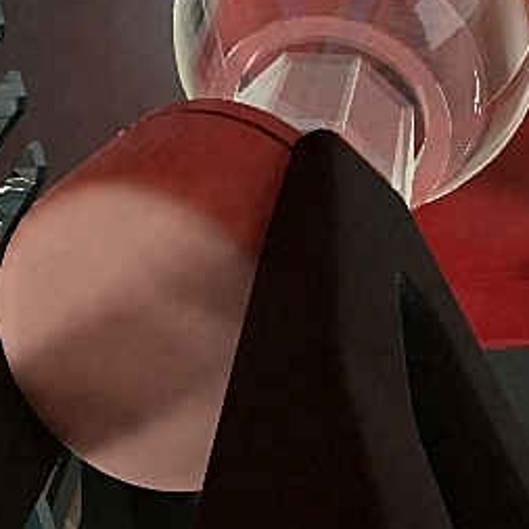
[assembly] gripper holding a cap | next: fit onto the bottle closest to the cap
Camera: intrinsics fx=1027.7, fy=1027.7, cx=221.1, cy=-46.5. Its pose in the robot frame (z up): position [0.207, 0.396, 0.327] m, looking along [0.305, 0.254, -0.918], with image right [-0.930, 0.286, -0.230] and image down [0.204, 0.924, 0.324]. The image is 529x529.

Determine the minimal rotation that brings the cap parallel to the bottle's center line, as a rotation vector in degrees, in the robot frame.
[-10, -4, 0]
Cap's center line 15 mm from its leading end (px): [163, 310]
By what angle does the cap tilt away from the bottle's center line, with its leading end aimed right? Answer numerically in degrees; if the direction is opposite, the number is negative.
9
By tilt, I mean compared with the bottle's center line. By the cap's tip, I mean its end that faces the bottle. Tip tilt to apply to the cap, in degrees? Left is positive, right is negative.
+9°
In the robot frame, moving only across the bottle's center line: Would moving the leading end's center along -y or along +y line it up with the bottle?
+y
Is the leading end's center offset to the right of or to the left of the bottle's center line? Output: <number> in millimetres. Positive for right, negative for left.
-7
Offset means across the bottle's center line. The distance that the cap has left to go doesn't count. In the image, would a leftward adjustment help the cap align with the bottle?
No
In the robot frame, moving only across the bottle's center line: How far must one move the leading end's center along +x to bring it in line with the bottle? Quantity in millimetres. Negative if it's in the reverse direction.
-5
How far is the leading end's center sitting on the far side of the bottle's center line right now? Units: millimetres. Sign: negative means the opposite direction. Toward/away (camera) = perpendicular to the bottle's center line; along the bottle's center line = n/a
-2
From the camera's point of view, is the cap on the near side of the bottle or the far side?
The near side.
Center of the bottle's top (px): [303, 208]
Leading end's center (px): [222, 238]
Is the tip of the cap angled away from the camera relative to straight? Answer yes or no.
yes
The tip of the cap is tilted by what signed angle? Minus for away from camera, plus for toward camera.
-7°
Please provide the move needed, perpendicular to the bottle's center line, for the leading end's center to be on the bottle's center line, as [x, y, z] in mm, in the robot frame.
[-5.1, 5.2, 0.0]
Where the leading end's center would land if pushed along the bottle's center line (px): [247, 174]
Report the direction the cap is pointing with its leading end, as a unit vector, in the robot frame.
[-0.07, 0.18, -0.98]
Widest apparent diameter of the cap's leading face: 296 px
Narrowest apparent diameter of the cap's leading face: 250 px
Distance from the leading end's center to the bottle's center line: 7 mm
